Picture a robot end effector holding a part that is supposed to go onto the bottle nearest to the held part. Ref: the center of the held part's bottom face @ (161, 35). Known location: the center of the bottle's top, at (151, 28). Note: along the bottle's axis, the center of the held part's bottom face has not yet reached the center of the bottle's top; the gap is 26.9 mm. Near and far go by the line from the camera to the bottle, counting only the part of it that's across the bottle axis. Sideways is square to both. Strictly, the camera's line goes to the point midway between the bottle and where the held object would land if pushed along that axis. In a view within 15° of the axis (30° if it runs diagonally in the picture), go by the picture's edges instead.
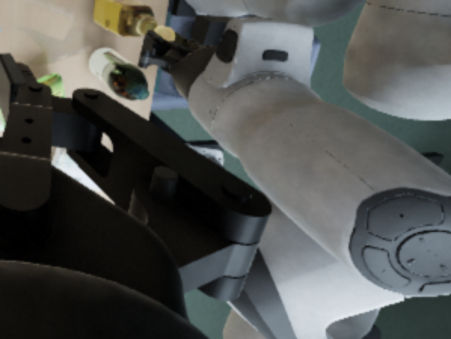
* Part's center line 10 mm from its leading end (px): (164, 35)
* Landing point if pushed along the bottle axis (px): (151, 30)
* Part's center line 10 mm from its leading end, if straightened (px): (165, 37)

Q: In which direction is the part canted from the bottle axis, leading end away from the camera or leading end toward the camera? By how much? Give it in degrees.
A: Unclear from this view: somewhere between 2 deg toward and 28 deg away. A closer look or another angle would help.

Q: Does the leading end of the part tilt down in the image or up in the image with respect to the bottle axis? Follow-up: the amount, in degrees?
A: Hard to tell from this view: somewhere between 11 deg up and 20 deg down. I'd look again from closer, or from another side.

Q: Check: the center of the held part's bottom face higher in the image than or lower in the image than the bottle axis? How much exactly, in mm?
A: Hard to tell from this view: somewhere between 0.0 mm and 10.0 mm lower. A closer look or another angle would help.
